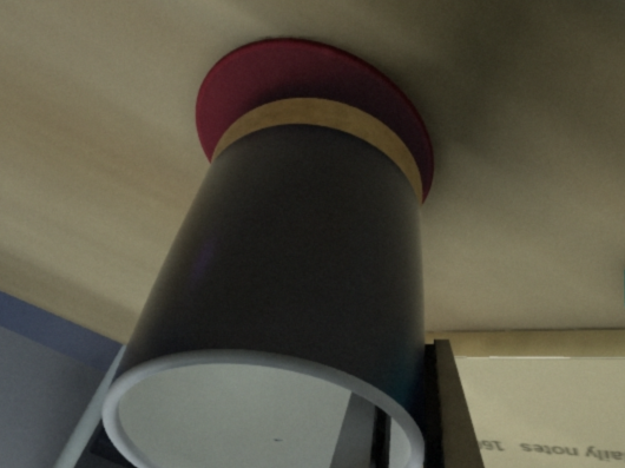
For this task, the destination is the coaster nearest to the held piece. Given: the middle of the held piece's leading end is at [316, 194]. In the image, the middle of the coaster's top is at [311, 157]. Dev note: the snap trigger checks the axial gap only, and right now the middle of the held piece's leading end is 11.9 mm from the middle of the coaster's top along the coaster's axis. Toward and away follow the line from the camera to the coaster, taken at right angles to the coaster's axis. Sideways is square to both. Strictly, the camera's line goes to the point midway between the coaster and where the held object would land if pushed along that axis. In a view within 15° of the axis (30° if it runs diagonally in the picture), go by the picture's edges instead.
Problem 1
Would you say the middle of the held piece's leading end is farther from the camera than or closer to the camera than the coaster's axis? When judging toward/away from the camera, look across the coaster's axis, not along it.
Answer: farther
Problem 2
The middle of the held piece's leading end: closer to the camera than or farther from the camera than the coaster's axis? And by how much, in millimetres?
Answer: farther, 4.0 mm
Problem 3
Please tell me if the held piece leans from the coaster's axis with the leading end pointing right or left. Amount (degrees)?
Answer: left, 7 degrees
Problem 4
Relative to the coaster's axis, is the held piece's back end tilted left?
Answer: no
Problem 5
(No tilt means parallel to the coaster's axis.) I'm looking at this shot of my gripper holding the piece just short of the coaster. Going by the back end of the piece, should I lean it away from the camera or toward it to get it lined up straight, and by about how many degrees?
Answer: Away from the camera, 10°
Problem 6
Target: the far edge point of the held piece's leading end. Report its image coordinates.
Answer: [287, 262]
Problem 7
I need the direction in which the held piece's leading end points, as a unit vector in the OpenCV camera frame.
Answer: [0.08, -0.72, 0.69]
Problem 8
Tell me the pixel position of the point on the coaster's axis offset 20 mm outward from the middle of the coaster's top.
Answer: [294, 194]
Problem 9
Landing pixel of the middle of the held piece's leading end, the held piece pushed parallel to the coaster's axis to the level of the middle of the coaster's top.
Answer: [325, 172]
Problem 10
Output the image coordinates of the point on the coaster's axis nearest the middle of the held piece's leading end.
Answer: [301, 178]
